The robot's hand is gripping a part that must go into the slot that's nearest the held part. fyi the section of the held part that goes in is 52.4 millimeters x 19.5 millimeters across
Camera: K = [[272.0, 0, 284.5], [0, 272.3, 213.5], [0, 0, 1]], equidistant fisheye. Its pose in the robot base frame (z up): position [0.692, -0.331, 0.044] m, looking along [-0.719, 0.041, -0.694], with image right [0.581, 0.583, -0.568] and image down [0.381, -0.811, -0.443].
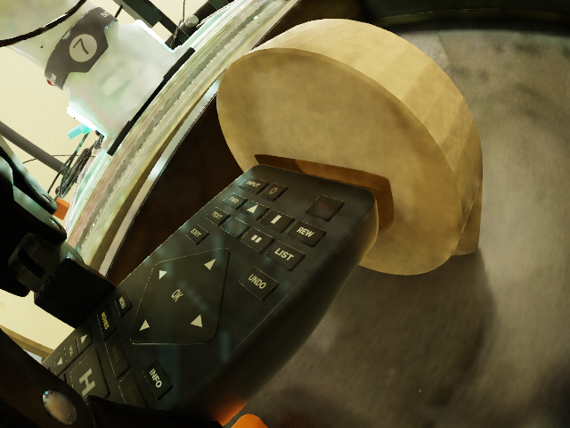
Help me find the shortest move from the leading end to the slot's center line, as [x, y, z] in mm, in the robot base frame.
[0.8, 0.8, 2.3]

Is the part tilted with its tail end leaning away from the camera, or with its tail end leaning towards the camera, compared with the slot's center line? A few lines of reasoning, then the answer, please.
If it were straight, the part would be seen about 63° from end-on
It's seen about 60° from end-on
Its tail end leans 63 - 60 = 3° towards the camera, so its leading end points away from the camera
So: Towards

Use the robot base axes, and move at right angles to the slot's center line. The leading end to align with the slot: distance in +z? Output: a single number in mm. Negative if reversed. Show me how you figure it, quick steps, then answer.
Move right ≈ -1.1 mm, along [0.71, -0.09, -0.70]
Move away from the camera ≈ -2.3 mm, along [-0.68, -0.29, -0.67]
z: -1.1 × -0.7 + -2.3 × -0.67 = 2.3 mm
So: 2.3

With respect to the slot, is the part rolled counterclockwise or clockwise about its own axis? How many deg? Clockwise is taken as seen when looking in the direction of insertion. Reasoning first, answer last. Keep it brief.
Across its leading end, its midline runs from (308, 171) to (323, 214)
Matched to the slot, that would run from (307, 171) to (324, 214)
So it's rolled about 2° clockwise
So: Clockwise, 2 deg

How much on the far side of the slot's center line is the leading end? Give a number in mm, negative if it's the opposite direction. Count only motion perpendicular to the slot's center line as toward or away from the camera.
2.3

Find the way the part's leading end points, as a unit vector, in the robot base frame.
[-0.13, 0.92, -0.36]

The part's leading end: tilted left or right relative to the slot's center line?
Right

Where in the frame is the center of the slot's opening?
(317, 187)

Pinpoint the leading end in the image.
(316, 194)

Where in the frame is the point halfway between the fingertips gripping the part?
(164, 382)

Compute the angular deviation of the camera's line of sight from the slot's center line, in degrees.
62 deg

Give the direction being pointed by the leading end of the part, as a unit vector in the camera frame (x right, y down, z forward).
[0.66, -0.64, 0.38]

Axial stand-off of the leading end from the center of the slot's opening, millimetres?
1.2 mm

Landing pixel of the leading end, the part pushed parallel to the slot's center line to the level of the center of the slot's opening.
(318, 191)

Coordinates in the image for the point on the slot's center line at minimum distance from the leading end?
(315, 189)

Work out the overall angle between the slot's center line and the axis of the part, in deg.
5 deg
